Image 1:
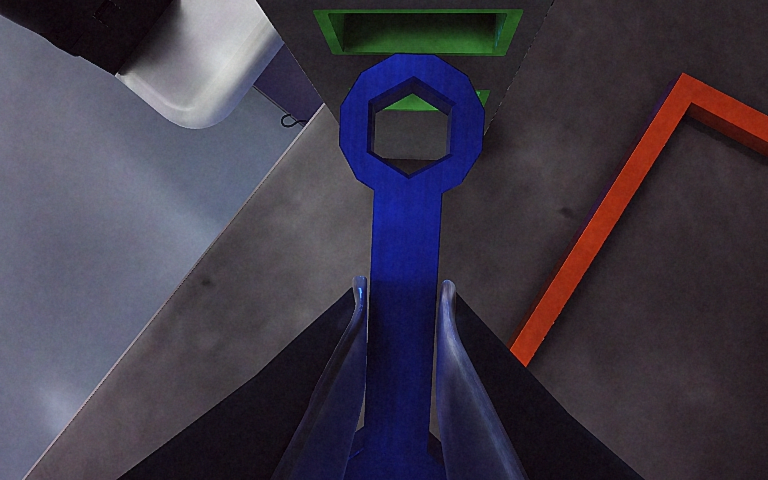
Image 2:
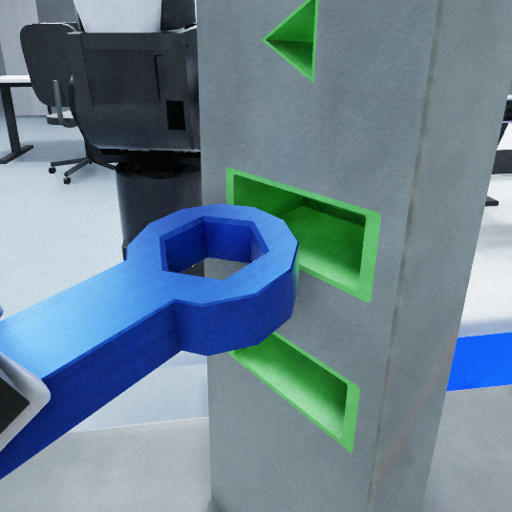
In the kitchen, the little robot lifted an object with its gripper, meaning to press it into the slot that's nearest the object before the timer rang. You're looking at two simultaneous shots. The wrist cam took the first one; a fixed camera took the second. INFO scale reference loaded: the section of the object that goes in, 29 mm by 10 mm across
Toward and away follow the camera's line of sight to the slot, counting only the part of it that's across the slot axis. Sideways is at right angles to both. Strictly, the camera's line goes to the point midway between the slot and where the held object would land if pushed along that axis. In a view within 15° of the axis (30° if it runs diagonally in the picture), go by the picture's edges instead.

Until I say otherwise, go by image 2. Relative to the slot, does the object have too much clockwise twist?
Yes.

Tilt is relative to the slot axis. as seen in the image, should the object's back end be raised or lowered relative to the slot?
it should be raised.

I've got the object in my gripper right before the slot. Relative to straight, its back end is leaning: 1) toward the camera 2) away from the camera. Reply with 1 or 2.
2

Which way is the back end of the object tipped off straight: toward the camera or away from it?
The back end is tipped away from the camera.

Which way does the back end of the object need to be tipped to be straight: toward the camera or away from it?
The back end needs to be tipped toward the camera.
